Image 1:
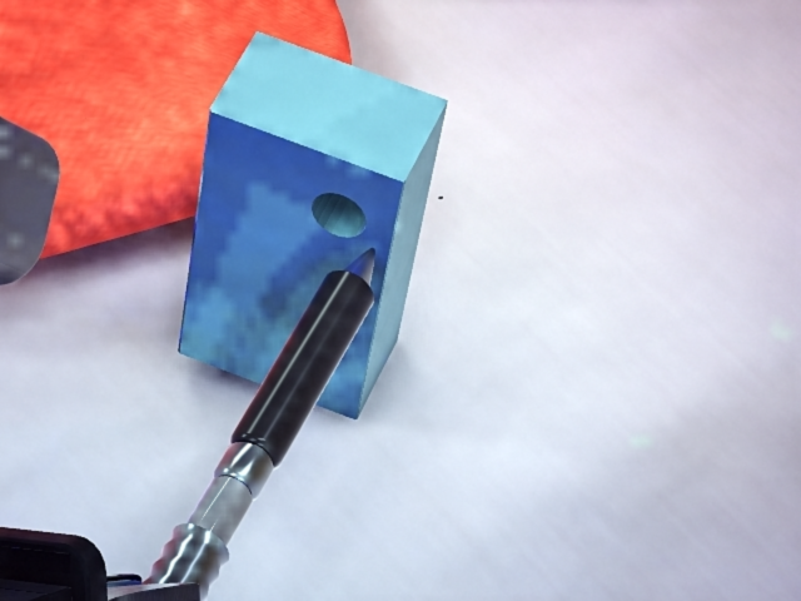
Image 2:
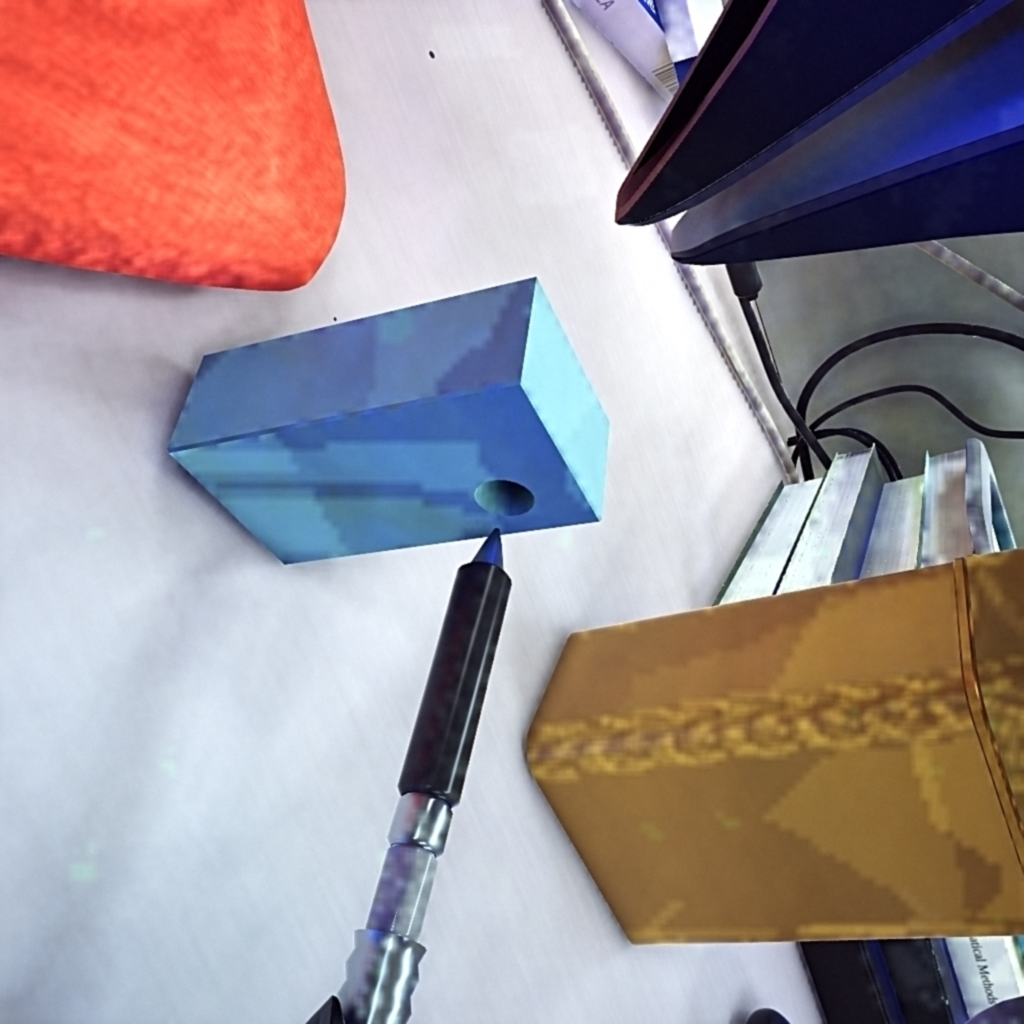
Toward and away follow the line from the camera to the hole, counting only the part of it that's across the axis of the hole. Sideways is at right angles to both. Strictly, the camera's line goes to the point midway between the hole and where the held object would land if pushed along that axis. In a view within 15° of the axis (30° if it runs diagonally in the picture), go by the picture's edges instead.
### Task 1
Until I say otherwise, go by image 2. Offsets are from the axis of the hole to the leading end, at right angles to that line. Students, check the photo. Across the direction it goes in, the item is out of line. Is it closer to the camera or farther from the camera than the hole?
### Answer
Farther
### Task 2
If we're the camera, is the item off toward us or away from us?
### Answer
away from us
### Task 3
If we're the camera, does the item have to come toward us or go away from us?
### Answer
toward us
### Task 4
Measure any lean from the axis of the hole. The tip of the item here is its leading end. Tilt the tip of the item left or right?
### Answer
Left
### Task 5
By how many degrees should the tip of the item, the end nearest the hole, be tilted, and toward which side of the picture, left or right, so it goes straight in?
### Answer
5° to the left
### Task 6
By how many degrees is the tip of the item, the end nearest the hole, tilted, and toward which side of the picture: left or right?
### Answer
5° to the right
